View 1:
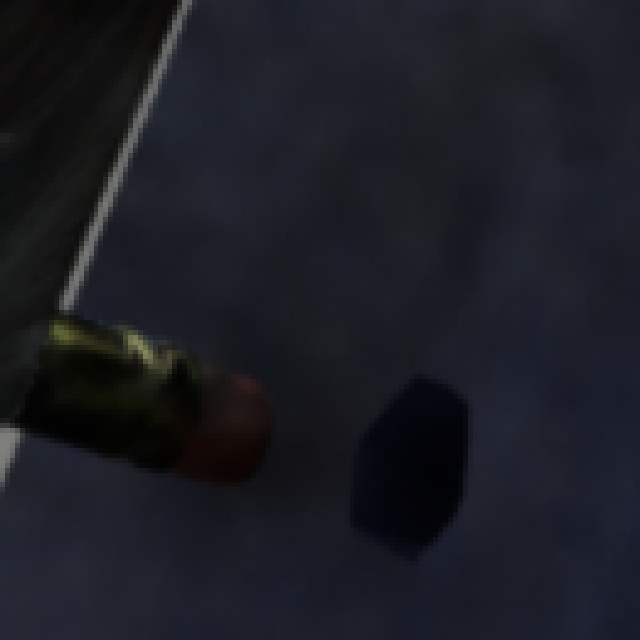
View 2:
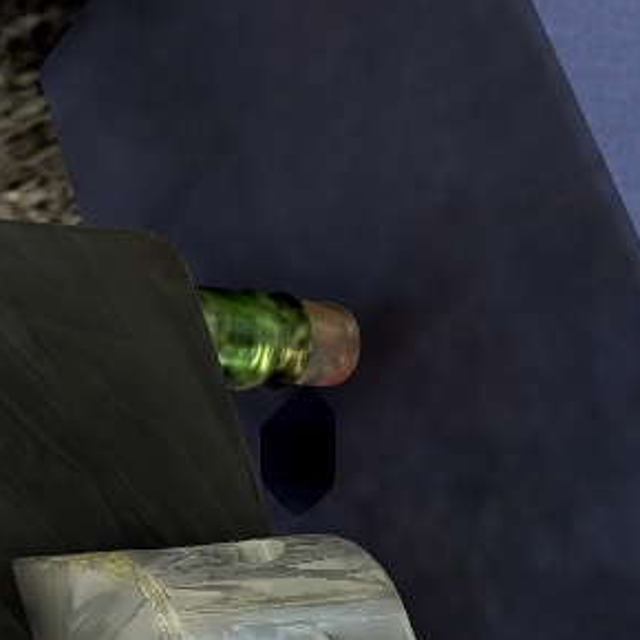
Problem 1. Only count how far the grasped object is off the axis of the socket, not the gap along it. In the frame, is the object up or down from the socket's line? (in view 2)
It's up from the line in the frame.

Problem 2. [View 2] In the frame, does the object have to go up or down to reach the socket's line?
It has to go down in the frame.

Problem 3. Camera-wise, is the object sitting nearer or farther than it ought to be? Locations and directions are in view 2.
nearer

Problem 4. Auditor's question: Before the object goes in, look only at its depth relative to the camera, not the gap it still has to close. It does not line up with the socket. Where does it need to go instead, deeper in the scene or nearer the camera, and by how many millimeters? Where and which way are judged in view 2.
Deeper in the scene, 8.2 mm

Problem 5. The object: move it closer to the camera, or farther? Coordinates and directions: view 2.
Farther
